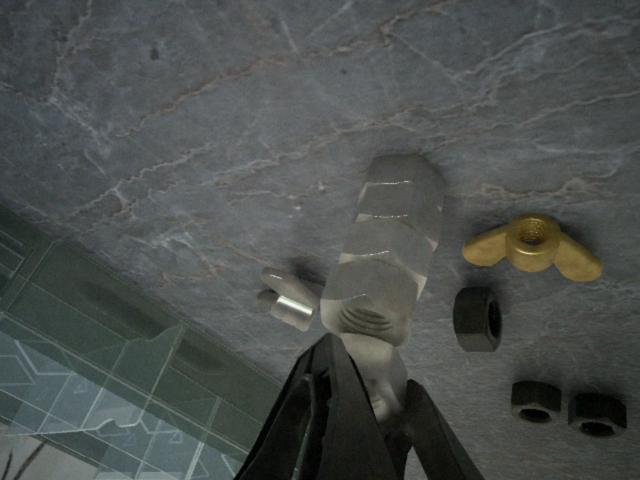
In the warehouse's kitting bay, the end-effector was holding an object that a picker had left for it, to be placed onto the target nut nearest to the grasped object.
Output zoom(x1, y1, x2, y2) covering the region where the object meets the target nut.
zoom(280, 260, 460, 440)
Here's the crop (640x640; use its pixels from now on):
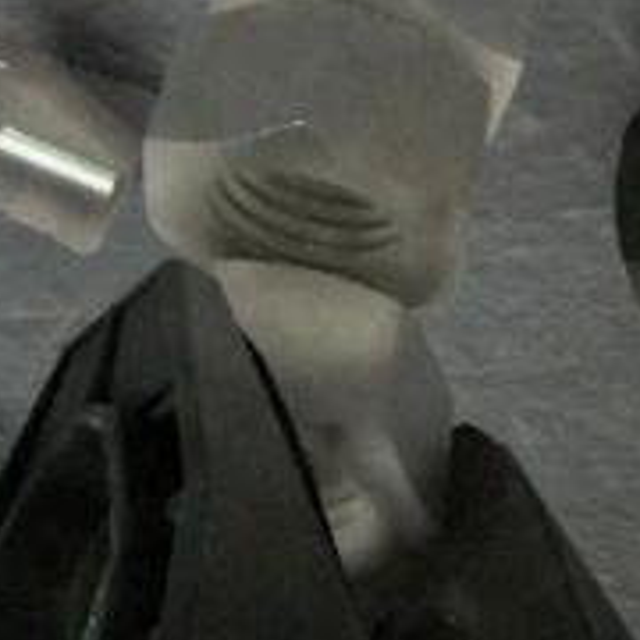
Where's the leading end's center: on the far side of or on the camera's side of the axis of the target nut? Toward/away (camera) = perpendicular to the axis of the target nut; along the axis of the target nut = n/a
Far side
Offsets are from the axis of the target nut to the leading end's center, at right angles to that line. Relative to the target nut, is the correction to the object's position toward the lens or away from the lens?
Toward the lens
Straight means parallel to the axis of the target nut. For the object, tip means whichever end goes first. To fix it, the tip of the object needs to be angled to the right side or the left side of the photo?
It needs to be angled to the right side.
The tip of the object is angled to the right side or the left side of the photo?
It is angled to the left side.
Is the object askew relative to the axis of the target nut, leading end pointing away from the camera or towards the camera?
Away
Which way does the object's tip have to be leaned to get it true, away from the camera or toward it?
Toward
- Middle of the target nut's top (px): [299, 237]
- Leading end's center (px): [283, 351]
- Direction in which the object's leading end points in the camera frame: [0.19, -0.70, 0.69]
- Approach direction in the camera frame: [0.27, -0.77, 0.57]
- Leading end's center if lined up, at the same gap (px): [288, 281]
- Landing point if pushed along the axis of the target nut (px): [294, 309]
